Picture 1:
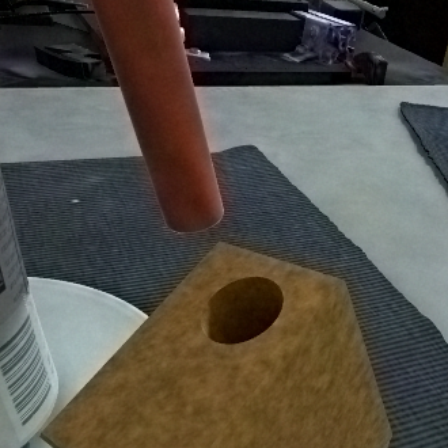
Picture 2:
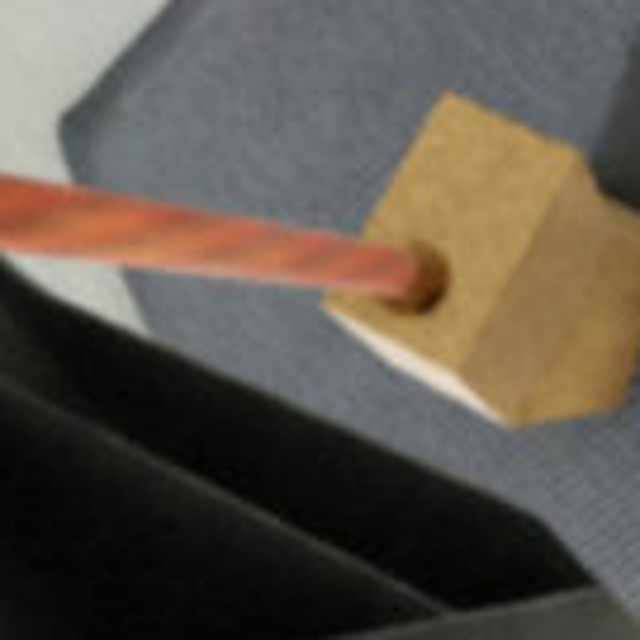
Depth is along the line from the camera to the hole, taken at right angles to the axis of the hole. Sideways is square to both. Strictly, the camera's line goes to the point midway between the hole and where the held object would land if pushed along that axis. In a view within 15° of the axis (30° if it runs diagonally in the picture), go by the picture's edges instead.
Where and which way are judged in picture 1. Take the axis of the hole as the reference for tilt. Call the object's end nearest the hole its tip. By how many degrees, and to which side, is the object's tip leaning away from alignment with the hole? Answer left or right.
13 degrees, left
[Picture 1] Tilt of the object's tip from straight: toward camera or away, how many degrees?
Toward, 6°
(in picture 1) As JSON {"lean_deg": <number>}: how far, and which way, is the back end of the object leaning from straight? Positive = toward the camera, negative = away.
{"lean_deg": -6}
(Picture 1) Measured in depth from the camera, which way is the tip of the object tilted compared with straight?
Toward the camera
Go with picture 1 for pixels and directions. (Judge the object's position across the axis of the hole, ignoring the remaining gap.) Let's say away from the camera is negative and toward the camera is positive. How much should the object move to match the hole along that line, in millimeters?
+3.0 mm
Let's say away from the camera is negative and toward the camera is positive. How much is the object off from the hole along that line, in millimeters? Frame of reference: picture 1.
-3.0 mm
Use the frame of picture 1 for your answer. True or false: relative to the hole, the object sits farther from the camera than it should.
True
